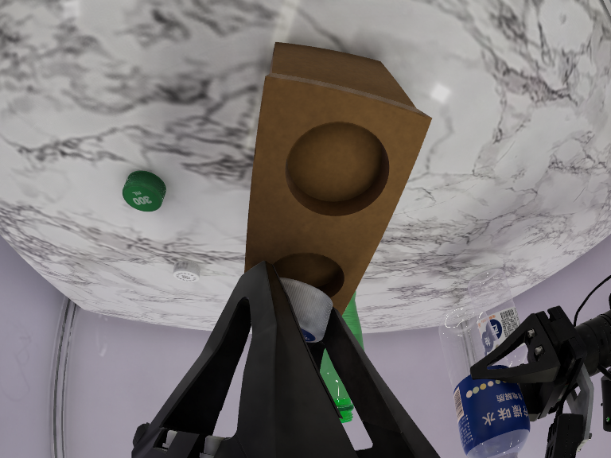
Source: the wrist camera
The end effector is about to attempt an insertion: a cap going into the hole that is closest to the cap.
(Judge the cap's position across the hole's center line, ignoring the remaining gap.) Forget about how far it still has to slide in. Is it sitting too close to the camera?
No
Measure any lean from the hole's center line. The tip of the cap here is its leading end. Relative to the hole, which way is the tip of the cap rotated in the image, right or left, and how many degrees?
Right, 15.0 degrees
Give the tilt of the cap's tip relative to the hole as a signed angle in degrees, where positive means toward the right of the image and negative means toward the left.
+15.0°
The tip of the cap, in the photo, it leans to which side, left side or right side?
right
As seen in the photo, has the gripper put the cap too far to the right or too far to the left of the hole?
It has put it too far to the left.
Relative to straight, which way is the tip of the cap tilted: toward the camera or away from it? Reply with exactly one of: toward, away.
toward
